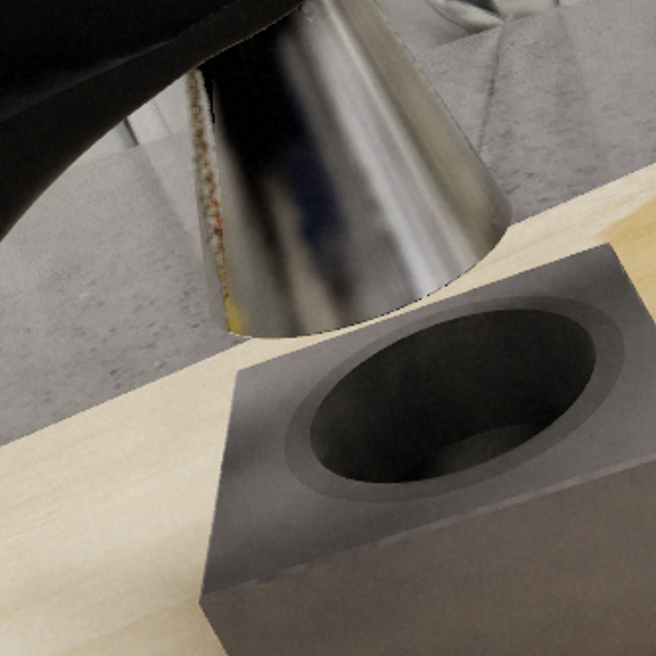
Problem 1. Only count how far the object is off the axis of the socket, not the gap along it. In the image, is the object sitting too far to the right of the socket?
No
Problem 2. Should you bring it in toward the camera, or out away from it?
Out away from it
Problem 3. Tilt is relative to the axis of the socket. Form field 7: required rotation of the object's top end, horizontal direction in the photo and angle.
Left, 2°
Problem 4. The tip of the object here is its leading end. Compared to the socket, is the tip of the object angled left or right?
Left.
